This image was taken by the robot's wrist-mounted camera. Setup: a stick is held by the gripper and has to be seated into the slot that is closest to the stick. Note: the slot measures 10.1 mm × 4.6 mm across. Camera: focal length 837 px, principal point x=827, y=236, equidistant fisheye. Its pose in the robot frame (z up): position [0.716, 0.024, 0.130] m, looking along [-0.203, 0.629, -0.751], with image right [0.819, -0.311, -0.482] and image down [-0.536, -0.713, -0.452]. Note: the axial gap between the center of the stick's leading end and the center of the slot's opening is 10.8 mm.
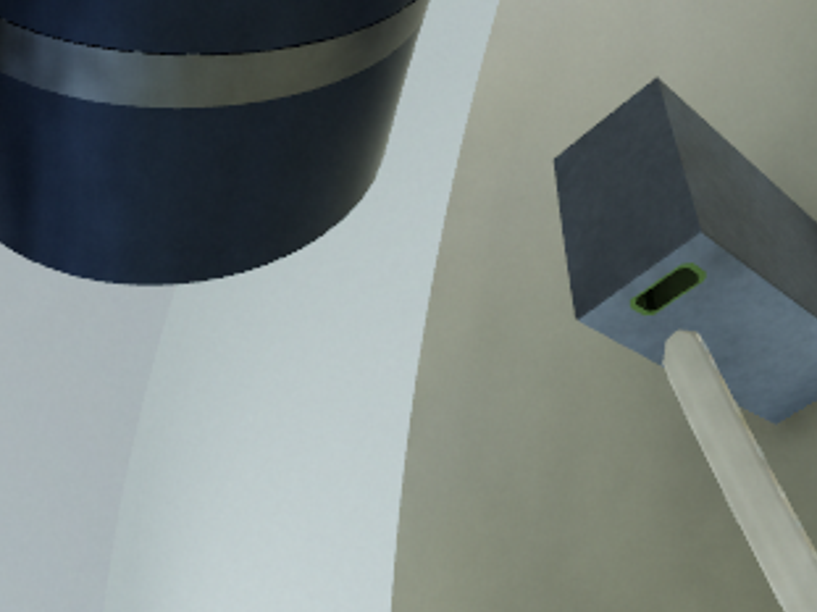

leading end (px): x=675, y=337
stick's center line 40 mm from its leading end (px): x=809, y=599
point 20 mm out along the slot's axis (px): x=697, y=405
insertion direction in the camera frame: [-0.31, -0.71, 0.63]
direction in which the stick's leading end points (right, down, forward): [-0.46, -0.67, 0.59]
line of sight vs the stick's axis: 54.8°
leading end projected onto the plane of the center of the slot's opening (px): x=660, y=277
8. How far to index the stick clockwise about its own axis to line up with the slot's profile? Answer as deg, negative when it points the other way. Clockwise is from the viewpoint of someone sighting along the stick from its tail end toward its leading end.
+8.2
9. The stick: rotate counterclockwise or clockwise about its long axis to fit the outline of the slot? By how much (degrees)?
clockwise, 8.2°
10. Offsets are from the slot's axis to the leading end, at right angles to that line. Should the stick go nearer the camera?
No
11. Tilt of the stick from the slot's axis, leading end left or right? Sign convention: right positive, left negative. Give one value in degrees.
-9.3
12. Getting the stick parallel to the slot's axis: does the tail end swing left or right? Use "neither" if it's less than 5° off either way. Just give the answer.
left
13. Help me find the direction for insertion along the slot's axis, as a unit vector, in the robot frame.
[0.00, 1.00, 0.00]
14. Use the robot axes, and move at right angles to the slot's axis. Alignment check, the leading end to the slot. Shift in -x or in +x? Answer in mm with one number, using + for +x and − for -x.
-1.1
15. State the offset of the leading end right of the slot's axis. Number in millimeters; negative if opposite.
-0.6
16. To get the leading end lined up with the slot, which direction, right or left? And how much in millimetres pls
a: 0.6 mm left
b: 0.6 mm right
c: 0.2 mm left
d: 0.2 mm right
b
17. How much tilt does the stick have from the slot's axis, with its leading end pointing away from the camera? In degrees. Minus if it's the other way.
0.0
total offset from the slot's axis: 3.3 mm
